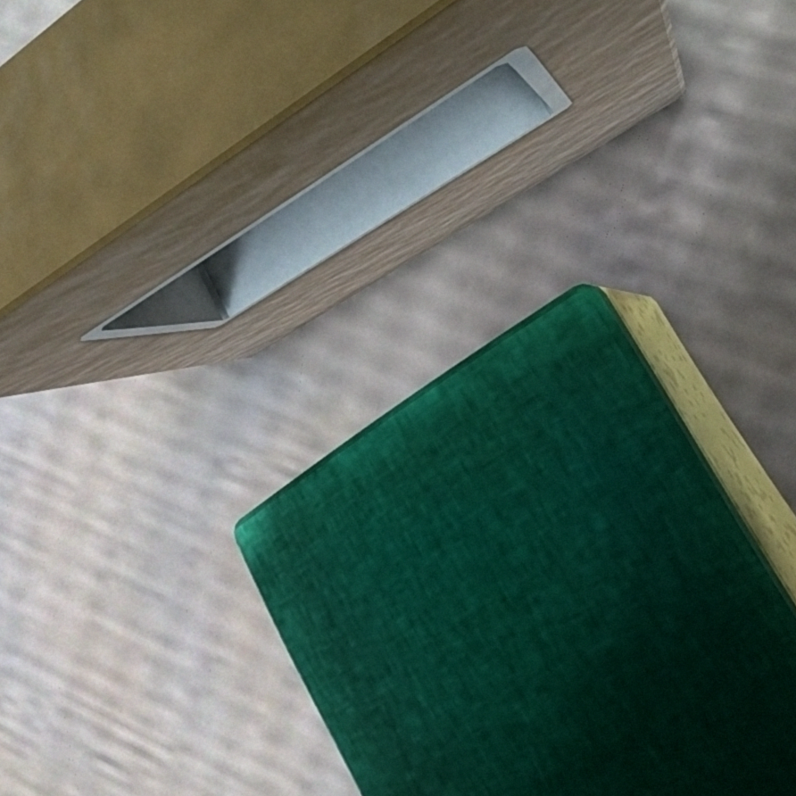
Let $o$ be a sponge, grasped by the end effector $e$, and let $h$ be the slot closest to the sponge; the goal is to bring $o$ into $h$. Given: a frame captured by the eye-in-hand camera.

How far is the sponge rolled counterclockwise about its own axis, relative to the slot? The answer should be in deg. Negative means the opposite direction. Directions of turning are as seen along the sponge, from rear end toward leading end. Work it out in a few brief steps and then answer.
Across its leading end, its midline runs from [289, 509] to [616, 281]
Matched to the slot, that would run from [275, 512] to [623, 284]
So it's rolled about 7° counterclockwise
Answer: 7

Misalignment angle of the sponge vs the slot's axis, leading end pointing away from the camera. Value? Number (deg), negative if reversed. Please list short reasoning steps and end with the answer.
If it were straight, the sponge would be seen about 88° from end-on
It's seen about 78° from end-on
Its rear end leans 88 - 78 = 10° towards the camera, so its leading end points away from the camera
Answer: 10

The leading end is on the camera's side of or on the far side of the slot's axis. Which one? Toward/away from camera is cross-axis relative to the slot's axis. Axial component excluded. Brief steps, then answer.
Leading end at [436, 406], slot at [336, 216]
Gap along the axis ≈ 32.8 mm
Pushed straight in, it lands at [335, 213]
Its miss has a component of 2.9 px towards the camera
Scale that way ≈ 1.79 px/mm
Offset = 2.9 / 1.79 = 1.6 mm
Answer: camera's side

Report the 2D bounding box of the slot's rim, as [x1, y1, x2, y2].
[96, 60, 557, 331]

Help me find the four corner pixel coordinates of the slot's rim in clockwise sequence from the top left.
[96, 331], [505, 60], [557, 111], [224, 321]

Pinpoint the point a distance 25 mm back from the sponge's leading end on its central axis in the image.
[520, 559]

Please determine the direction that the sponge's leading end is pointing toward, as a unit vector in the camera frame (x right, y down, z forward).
[-0.47, -0.84, 0.26]

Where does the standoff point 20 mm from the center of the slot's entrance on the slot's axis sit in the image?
[397, 332]
